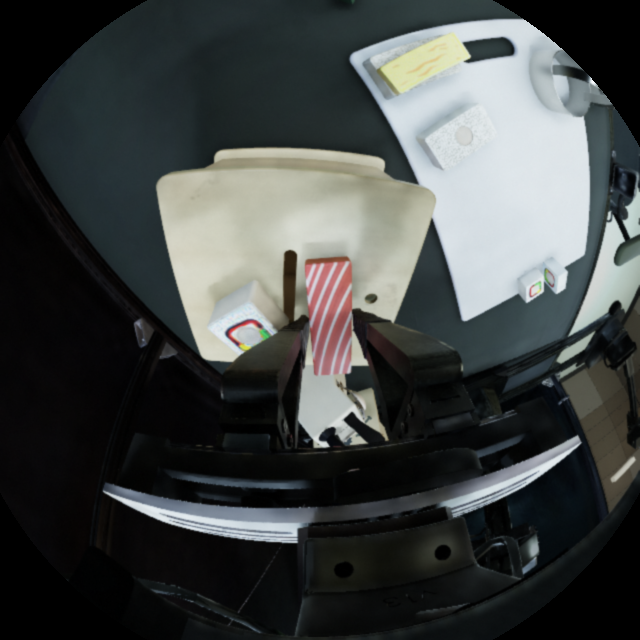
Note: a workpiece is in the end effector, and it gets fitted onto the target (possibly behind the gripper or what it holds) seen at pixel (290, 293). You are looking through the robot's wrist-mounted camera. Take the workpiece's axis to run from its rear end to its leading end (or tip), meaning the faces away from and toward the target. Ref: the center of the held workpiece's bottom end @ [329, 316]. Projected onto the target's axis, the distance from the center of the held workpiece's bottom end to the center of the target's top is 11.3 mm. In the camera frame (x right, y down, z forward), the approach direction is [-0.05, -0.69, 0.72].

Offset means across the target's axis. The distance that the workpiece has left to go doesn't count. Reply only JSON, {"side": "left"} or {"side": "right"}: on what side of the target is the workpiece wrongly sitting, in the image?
{"side": "right"}

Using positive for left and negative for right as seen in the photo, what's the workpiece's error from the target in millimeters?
-23.8 mm

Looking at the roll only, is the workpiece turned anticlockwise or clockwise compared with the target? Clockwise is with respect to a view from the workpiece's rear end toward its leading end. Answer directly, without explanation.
Anticlockwise

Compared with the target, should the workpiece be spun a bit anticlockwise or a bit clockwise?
clockwise

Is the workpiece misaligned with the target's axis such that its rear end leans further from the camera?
No

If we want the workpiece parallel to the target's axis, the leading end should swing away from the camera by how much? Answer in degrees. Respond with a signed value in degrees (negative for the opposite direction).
-15.0

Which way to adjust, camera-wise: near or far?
Near.

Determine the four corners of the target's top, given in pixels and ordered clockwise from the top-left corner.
[153, 176], [441, 192], [375, 366], [202, 360]

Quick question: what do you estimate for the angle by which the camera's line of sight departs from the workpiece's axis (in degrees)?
28.5°

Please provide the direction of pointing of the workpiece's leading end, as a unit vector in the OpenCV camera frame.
[-0.03, -0.48, 0.87]

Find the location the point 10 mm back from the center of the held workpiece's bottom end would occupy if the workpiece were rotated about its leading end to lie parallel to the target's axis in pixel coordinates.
[331, 328]

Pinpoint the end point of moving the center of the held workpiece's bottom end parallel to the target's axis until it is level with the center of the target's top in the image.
[328, 304]
